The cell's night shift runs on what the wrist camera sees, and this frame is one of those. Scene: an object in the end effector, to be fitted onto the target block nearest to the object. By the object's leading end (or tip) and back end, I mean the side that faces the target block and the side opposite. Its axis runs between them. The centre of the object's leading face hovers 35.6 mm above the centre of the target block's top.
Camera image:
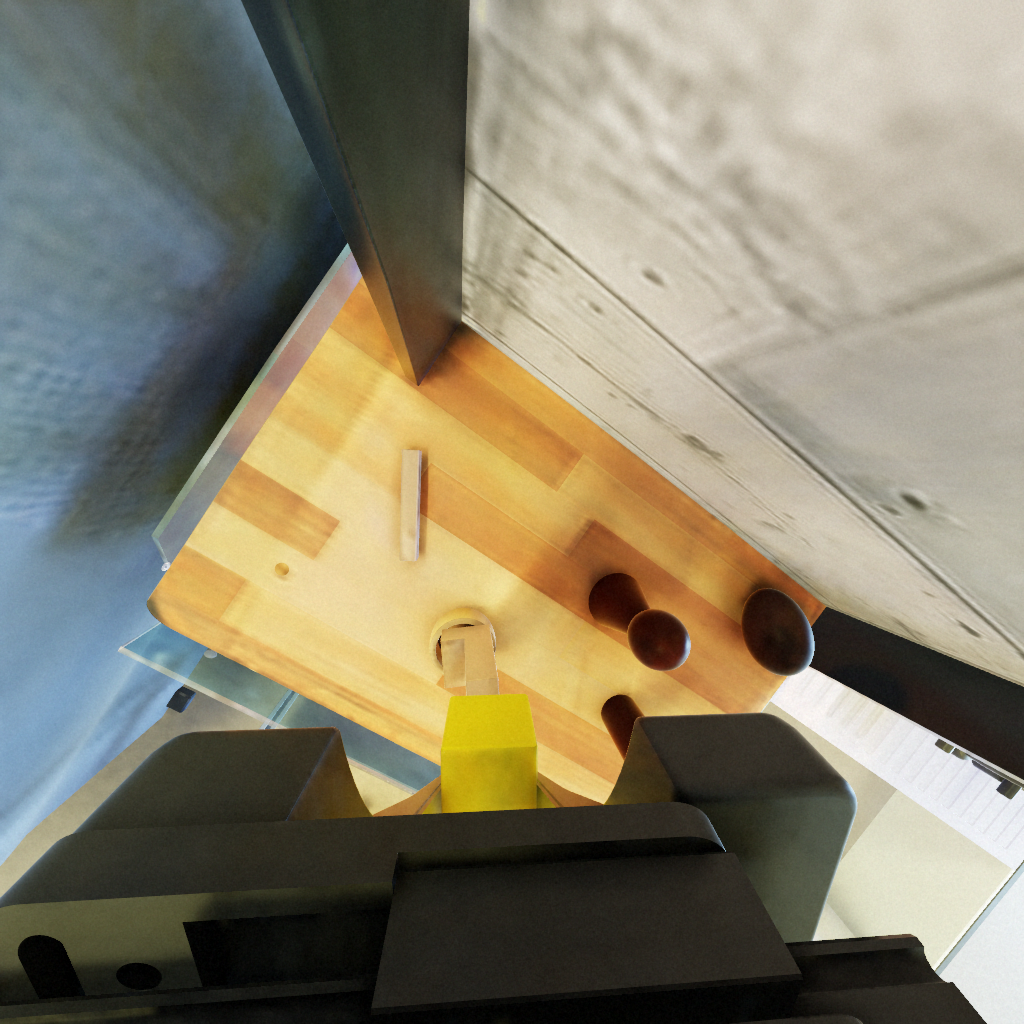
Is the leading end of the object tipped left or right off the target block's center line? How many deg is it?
right, 4°

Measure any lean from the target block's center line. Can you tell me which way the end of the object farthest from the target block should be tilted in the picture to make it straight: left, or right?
Right

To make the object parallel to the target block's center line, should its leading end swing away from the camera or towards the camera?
towards

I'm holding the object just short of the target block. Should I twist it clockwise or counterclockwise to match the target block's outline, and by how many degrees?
Counterclockwise, 4 degrees.

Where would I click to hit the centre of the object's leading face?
[489, 769]

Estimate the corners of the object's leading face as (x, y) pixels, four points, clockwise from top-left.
[449, 694], [528, 692], [526, 841], [450, 845]

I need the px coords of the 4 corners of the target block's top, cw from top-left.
[463, 681], [497, 676], [501, 734], [469, 739]

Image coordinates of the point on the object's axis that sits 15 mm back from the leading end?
[489, 803]

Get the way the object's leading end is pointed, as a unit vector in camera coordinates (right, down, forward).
[-0.06, -0.08, 0.99]

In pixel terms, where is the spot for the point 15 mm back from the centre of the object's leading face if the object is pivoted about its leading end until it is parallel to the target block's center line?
[492, 805]

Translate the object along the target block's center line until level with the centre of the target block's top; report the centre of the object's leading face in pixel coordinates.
[483, 707]
